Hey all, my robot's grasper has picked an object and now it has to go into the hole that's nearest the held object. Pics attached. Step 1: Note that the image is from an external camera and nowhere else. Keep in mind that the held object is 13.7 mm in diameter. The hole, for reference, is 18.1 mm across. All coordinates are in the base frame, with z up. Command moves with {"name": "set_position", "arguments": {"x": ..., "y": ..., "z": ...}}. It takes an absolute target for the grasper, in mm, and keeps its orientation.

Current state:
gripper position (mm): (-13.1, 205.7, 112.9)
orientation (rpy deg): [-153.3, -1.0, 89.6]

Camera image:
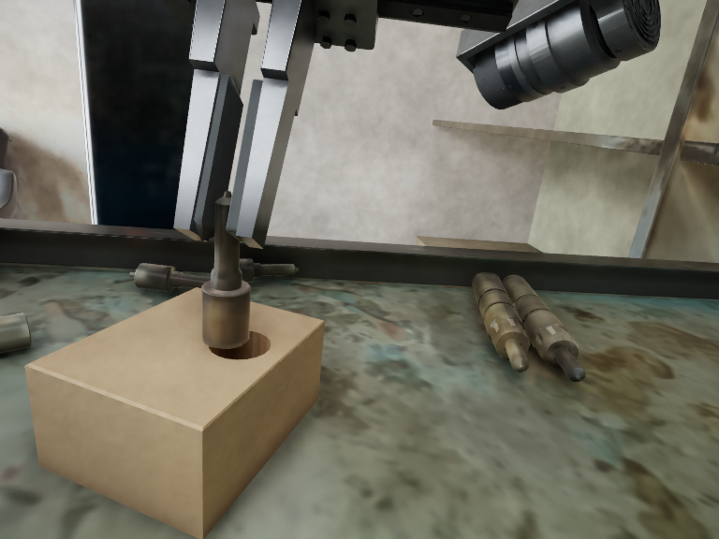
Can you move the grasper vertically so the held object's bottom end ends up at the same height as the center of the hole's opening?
{"name": "set_position", "arguments": {"x": -13.1, "y": 205.7, "z": 112.6}}
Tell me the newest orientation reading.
[-153.3, -1.0, 89.6]
